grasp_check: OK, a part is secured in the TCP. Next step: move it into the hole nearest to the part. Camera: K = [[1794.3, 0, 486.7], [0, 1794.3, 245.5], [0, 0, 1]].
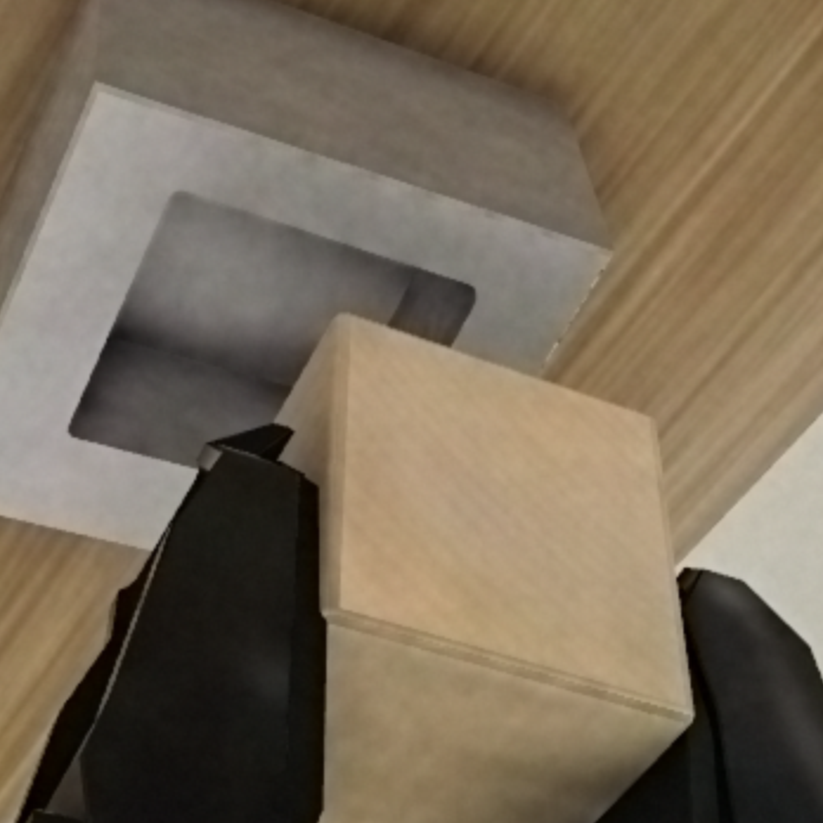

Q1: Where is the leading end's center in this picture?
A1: [433, 471]
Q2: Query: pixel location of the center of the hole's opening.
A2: [273, 361]
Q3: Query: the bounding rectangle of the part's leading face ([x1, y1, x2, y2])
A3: [208, 307, 668, 608]
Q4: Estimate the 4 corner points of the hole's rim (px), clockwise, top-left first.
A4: [173, 188], [488, 286], [358, 510], [61, 435]
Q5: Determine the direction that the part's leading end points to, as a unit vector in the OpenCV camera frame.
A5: [-0.03, -0.67, 0.75]
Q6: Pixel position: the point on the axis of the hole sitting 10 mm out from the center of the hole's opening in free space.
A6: [278, 427]
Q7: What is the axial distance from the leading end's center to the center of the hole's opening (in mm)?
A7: 22.6 mm
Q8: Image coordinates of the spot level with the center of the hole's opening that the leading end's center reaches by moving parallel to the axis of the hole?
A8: [406, 315]
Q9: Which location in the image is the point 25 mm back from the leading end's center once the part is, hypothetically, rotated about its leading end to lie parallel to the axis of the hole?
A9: [471, 689]
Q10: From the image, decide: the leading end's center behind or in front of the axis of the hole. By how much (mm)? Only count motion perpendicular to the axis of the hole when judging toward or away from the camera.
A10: In front, 3.6 mm
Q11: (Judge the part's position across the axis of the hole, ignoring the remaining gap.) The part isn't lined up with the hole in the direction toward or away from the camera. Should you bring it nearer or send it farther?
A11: Farther
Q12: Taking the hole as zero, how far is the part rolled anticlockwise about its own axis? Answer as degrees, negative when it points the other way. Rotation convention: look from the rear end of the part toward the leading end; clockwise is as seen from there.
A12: +0.7
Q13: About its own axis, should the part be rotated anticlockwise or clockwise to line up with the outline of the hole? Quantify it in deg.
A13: Clockwise, 0.7°
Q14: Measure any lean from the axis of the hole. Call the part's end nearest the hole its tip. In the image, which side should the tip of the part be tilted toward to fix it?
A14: Left
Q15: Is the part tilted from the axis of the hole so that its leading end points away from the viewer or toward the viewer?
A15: Toward
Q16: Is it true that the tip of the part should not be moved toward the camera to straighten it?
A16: Yes
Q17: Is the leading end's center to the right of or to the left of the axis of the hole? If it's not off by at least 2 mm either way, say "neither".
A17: Right
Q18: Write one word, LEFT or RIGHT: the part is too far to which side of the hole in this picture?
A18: RIGHT
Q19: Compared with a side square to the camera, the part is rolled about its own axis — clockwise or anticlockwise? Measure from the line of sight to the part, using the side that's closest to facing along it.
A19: Clockwise
